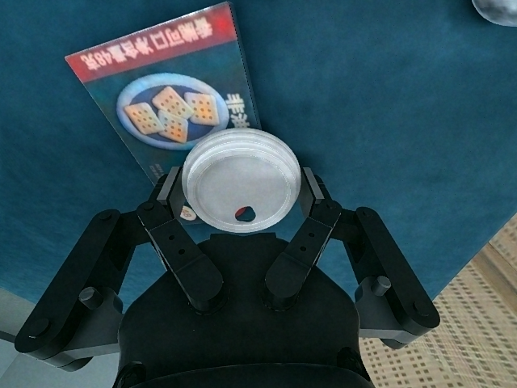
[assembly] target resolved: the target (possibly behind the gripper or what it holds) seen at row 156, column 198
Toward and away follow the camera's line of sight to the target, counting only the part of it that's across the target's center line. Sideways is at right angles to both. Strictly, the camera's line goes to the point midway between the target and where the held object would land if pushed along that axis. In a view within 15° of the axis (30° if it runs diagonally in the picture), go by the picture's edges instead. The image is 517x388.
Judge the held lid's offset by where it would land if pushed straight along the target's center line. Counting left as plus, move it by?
35.7 mm

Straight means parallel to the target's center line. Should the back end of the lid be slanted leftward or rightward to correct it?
It should be slanted leftward.

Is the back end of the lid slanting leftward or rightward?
It slants rightward.

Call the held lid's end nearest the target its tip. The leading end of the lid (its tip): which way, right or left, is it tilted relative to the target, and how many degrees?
Left, 5°

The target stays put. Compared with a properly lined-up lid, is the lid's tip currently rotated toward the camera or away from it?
The tip is rotated 3° away from the camera.
